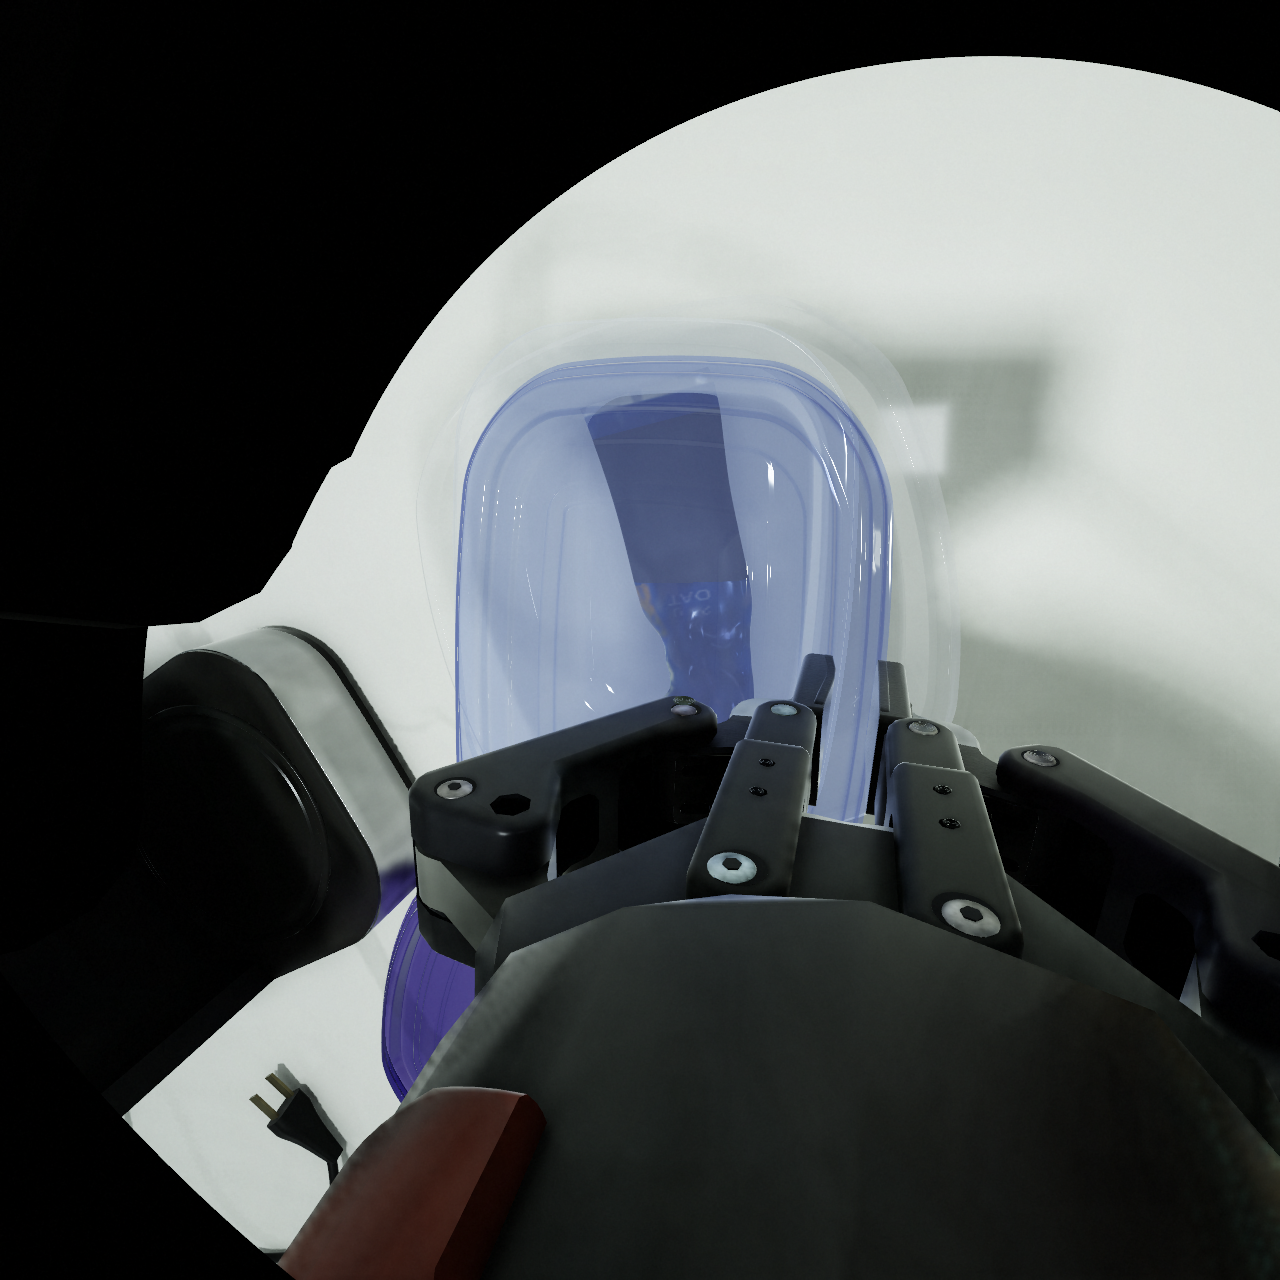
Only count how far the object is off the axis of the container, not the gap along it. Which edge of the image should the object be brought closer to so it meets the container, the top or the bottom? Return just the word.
top
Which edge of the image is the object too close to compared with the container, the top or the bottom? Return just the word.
bottom
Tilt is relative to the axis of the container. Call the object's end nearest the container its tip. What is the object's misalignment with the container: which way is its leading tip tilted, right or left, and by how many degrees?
Right, 3.0 degrees
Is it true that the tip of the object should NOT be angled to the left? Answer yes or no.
no
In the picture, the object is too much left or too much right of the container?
Too much right
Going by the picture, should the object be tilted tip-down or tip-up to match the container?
tip-up
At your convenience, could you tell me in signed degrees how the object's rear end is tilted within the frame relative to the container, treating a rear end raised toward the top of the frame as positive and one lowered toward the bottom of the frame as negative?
+4.2°
